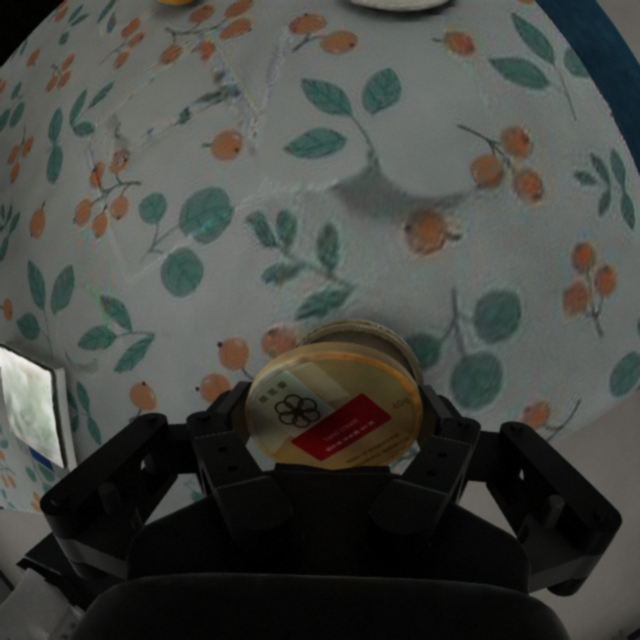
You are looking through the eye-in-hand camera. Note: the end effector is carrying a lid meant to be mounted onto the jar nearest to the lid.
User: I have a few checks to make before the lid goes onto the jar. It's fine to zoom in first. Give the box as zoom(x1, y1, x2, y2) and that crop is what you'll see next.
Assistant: zoom(200, 260, 520, 580)
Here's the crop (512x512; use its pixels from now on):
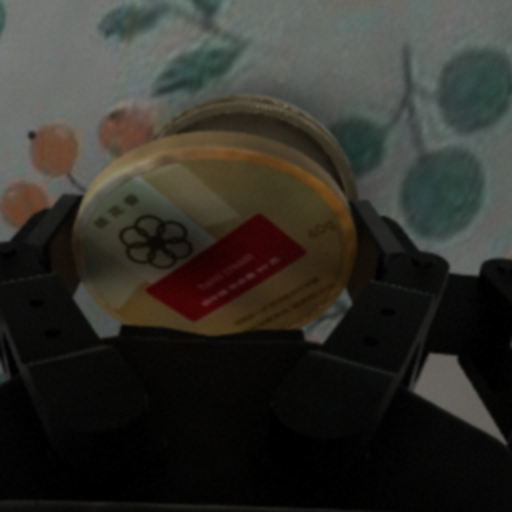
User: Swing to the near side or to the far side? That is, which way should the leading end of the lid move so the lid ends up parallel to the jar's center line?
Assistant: Far side
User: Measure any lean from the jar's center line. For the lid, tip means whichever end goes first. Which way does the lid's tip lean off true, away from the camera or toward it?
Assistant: Toward
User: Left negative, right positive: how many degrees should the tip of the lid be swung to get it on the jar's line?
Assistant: 6.3°
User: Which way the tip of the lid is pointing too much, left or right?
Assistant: It points too much to the left.
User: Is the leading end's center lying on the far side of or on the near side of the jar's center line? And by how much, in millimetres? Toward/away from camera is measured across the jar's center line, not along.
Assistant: 1 mm to the far side
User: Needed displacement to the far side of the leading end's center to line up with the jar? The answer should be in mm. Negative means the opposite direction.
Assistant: -1
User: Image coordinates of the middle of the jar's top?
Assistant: (241, 221)
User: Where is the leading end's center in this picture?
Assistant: (214, 249)
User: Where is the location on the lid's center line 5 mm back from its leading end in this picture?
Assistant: (214, 262)
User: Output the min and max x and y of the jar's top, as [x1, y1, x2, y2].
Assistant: [125, 104, 357, 321]
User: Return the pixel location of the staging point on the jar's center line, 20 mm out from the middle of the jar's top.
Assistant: (238, 248)
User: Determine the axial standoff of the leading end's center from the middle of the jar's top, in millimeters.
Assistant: 20
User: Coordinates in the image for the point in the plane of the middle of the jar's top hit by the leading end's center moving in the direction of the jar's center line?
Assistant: (220, 222)
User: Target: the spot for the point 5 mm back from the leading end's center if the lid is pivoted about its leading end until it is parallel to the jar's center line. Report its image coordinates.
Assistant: (212, 256)
